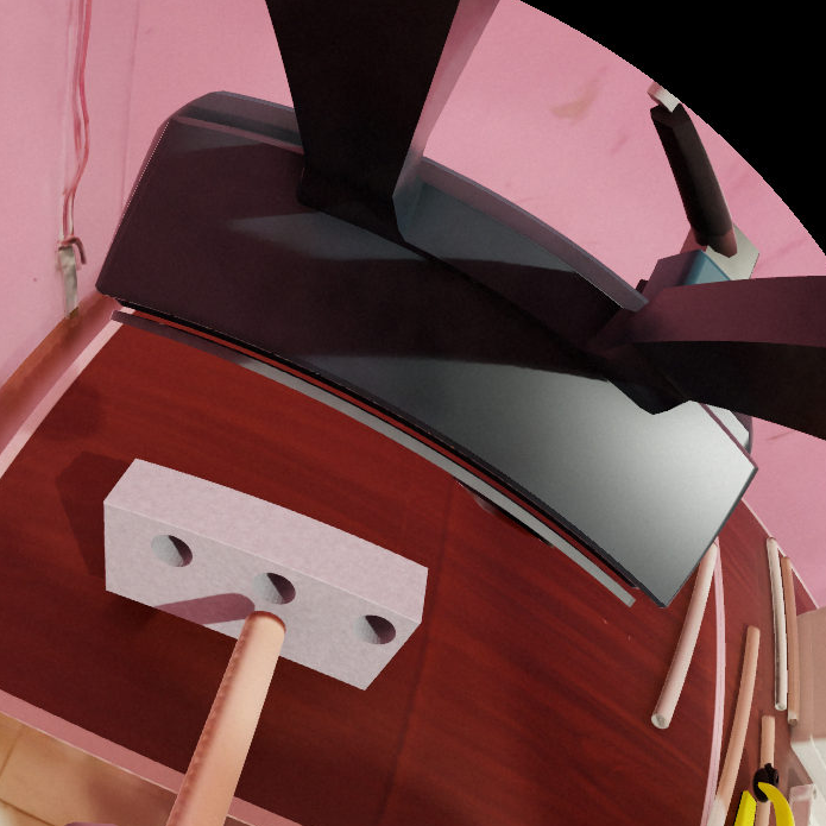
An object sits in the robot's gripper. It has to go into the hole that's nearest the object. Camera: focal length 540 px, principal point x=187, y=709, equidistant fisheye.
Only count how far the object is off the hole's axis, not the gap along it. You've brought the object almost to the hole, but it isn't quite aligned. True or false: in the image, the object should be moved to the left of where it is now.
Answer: True

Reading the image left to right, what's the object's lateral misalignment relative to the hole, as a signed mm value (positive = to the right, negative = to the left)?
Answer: +2 mm

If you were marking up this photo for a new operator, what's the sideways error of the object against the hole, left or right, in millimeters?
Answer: Right, 2 mm

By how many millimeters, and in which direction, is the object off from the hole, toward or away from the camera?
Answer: 5 mm away from the camera

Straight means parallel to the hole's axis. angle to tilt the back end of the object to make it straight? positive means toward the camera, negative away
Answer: -6°

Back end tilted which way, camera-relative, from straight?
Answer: Toward the camera.

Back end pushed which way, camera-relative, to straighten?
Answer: Away from the camera.
